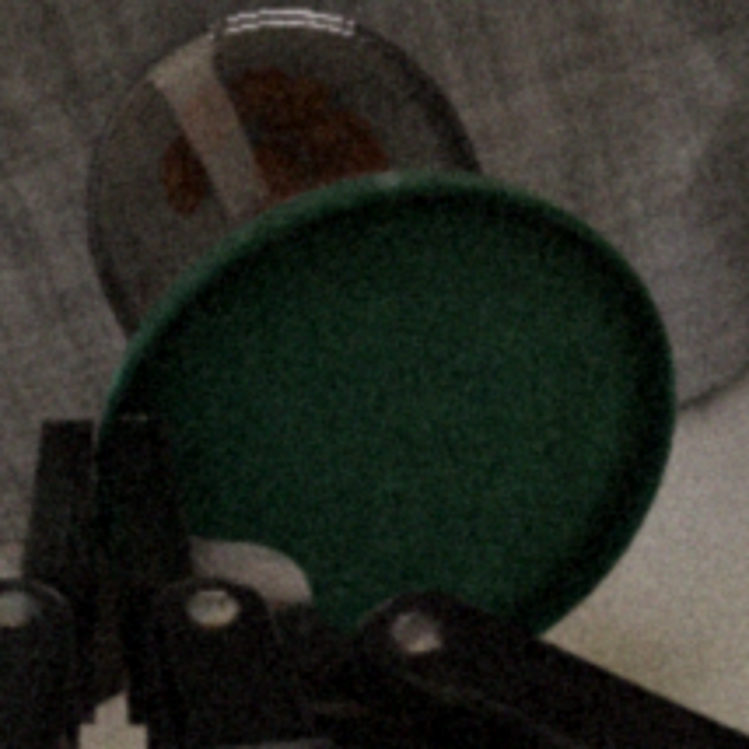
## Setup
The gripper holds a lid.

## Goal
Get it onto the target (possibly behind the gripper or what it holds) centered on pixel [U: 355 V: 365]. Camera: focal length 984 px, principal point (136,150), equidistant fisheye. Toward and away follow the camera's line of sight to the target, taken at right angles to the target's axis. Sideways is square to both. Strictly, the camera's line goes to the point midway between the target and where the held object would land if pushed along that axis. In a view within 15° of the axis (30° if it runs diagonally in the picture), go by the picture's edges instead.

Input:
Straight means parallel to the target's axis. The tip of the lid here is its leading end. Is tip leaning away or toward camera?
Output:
away
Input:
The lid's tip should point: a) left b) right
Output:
b
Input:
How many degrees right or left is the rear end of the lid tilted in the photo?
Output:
2° right.
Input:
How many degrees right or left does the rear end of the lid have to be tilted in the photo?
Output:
2° left.
